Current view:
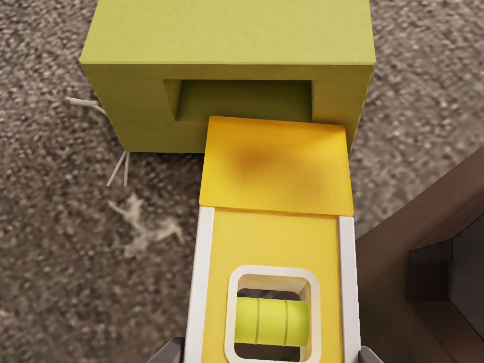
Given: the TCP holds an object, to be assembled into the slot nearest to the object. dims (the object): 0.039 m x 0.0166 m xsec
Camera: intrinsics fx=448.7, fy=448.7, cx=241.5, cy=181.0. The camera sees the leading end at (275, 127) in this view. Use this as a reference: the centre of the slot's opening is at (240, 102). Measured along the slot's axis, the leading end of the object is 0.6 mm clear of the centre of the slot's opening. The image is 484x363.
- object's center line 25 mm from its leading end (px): (273, 205)
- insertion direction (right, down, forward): [0.06, -0.87, 0.49]
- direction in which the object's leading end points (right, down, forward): [0.06, -0.90, 0.44]
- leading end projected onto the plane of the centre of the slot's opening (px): (275, 125)
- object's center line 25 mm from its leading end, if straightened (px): (273, 202)
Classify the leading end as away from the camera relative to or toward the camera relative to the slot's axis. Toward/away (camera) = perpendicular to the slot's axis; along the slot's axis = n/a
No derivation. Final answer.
away
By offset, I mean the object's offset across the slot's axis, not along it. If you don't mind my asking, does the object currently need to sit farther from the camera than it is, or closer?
closer
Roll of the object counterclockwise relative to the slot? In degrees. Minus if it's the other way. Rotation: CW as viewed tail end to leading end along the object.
-6
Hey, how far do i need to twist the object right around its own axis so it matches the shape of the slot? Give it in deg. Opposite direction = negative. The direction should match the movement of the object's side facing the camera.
-6
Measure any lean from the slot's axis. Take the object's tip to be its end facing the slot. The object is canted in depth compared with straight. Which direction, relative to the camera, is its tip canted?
Toward the camera
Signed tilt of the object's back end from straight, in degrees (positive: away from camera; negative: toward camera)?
+3°
